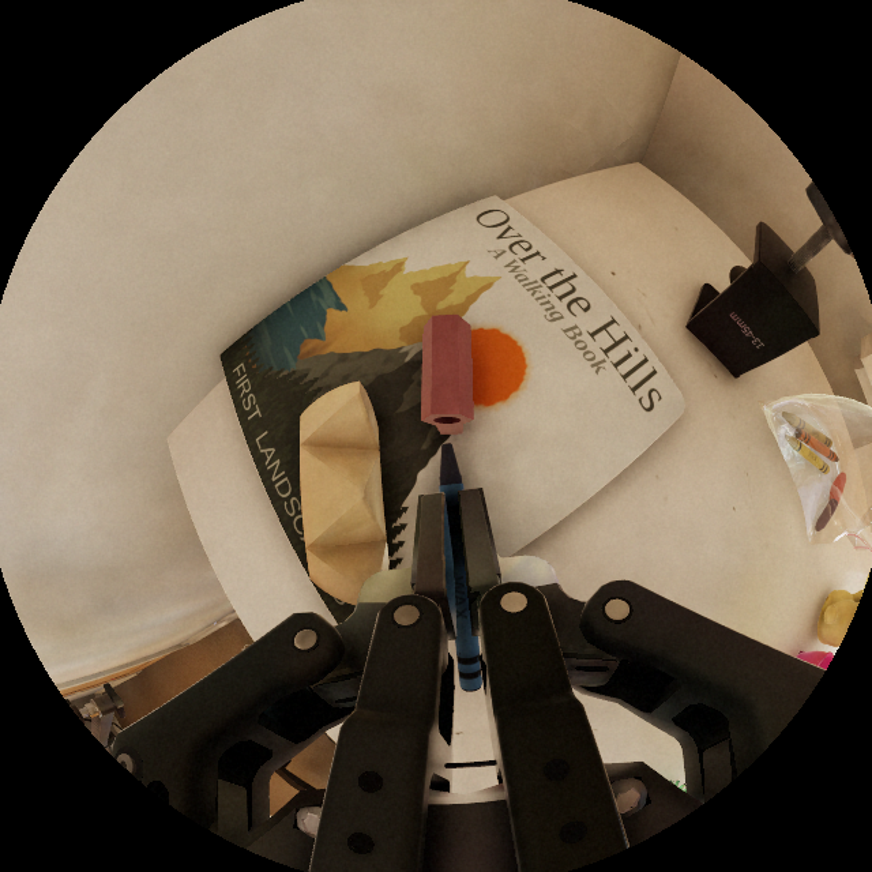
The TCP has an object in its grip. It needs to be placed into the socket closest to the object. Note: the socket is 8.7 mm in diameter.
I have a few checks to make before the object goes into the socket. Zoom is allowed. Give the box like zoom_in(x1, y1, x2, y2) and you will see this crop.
zoom_in(380, 390, 520, 530)
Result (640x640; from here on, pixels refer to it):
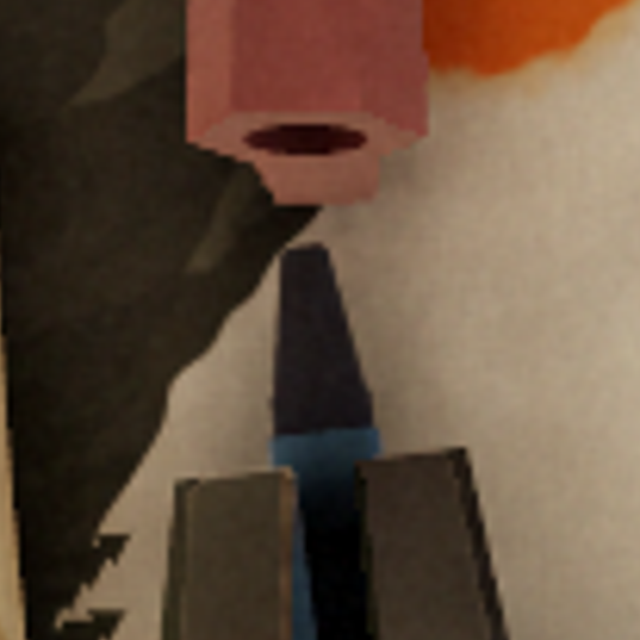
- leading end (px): (303, 247)
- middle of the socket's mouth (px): (305, 140)
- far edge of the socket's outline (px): (305, 155)
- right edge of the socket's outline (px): (368, 140)
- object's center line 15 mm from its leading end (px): (326, 462)
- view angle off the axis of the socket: 75°
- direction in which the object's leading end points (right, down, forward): [-0.10, -0.98, 0.19]
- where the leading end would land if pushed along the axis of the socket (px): (303, 146)
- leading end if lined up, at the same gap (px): (305, 243)

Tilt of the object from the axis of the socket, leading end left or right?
left

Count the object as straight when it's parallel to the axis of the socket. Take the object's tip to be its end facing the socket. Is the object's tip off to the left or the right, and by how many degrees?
The left, 6°
